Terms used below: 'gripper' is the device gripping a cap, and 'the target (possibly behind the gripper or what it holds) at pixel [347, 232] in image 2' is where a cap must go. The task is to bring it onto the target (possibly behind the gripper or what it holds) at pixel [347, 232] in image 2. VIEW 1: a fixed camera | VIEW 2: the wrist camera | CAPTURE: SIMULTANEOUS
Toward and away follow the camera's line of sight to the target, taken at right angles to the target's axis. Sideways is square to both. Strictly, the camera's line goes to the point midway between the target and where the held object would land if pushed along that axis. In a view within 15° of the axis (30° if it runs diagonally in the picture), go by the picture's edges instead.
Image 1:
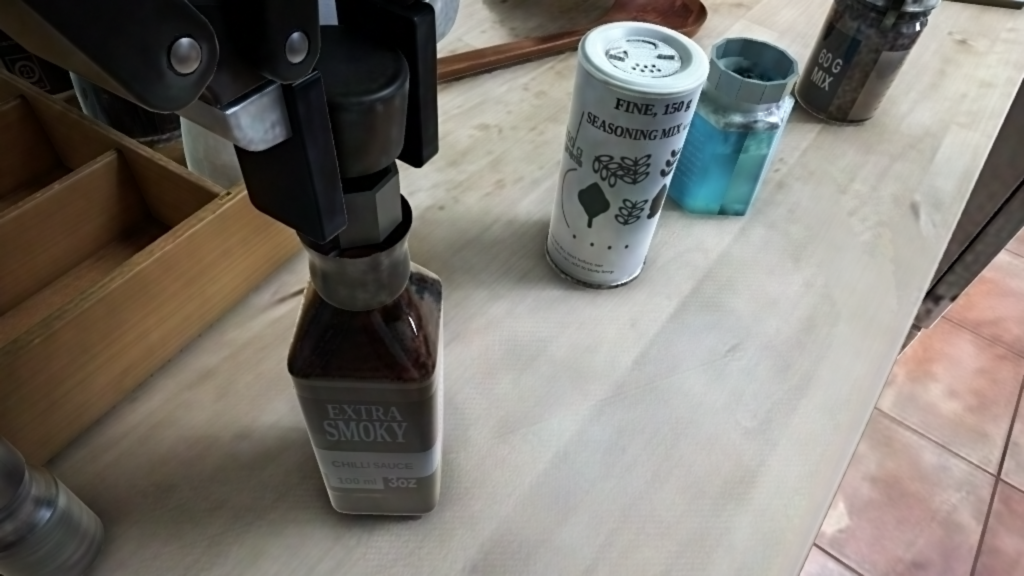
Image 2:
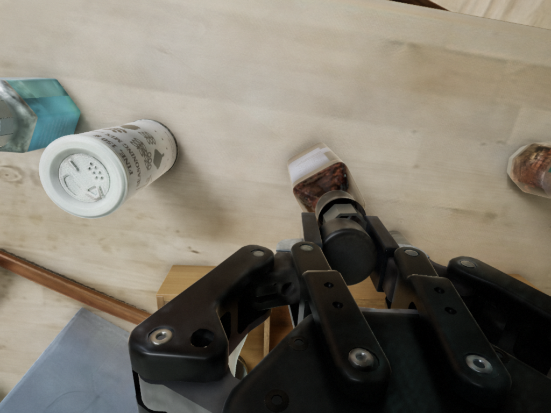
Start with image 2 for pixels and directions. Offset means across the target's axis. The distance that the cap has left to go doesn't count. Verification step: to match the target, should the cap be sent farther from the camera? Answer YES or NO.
NO

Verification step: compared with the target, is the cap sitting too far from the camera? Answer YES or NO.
YES

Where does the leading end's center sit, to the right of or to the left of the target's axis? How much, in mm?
5.8 mm left

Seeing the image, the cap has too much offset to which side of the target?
The left

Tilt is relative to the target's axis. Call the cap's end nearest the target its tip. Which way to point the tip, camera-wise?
Toward the camera.
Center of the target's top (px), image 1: [347, 166]
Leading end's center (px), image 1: [341, 135]
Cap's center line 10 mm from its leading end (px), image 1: [339, 96]
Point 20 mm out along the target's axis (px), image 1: [334, 83]
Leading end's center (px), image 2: [340, 243]
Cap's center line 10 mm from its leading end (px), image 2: [343, 251]
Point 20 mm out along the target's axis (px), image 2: [357, 251]
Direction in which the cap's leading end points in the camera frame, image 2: [0.01, -0.25, 0.97]
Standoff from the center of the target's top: 3.4 mm
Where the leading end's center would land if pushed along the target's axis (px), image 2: [338, 240]
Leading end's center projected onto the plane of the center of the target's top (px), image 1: [343, 148]

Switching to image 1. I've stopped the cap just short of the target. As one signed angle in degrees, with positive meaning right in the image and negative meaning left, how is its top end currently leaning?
4°

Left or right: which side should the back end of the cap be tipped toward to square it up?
Left
